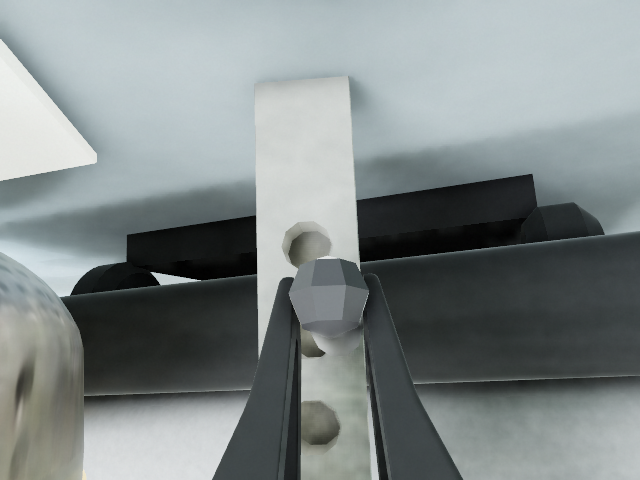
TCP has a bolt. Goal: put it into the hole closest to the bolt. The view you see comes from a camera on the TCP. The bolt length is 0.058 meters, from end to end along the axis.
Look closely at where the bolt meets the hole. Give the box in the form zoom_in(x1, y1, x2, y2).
zoom_in(270, 260, 430, 420)
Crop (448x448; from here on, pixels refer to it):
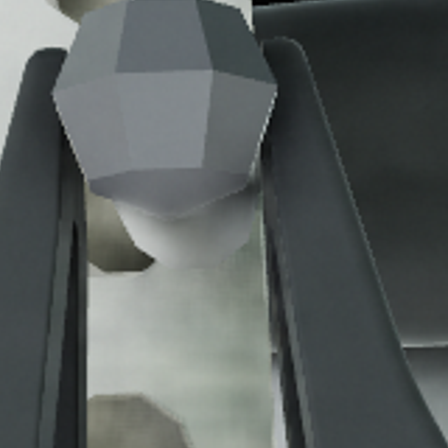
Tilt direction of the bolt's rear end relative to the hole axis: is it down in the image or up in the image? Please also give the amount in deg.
Up, 9°
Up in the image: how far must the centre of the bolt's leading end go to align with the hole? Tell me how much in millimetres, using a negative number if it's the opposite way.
-0.2
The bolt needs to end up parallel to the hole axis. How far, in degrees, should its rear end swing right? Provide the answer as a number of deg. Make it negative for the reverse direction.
0
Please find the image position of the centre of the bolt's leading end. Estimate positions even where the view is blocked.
(190, 202)
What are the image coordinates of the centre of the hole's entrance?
(111, 205)
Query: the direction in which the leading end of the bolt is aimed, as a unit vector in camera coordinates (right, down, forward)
[0.07, 0.35, 0.94]
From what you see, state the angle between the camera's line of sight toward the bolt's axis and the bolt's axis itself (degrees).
10°
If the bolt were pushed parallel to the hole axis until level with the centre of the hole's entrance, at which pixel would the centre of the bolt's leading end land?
(192, 203)
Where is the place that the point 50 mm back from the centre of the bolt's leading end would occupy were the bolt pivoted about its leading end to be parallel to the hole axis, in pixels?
(163, 194)
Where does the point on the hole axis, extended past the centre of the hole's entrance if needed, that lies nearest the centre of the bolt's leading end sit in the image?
(106, 204)
